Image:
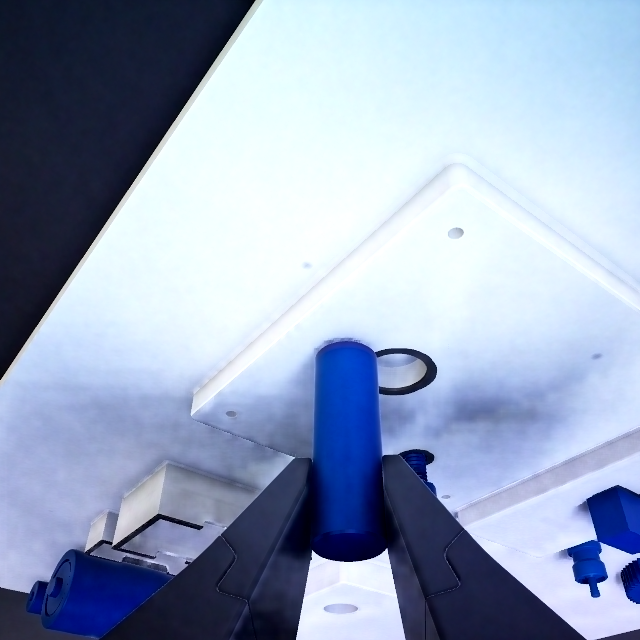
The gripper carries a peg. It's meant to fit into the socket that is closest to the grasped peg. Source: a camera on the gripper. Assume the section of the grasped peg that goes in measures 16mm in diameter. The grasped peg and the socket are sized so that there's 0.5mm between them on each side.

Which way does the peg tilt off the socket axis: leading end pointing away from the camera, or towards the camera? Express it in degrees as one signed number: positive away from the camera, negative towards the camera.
1
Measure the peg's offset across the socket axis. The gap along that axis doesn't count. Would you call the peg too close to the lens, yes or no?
Yes
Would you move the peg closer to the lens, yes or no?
No
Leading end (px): [345, 359]
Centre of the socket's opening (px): [395, 372]
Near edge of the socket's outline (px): [395, 353]
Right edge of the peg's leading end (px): [377, 357]
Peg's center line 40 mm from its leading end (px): [349, 505]
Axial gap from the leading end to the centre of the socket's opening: 2.5 mm
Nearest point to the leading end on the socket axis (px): [395, 380]
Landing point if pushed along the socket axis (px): [345, 351]
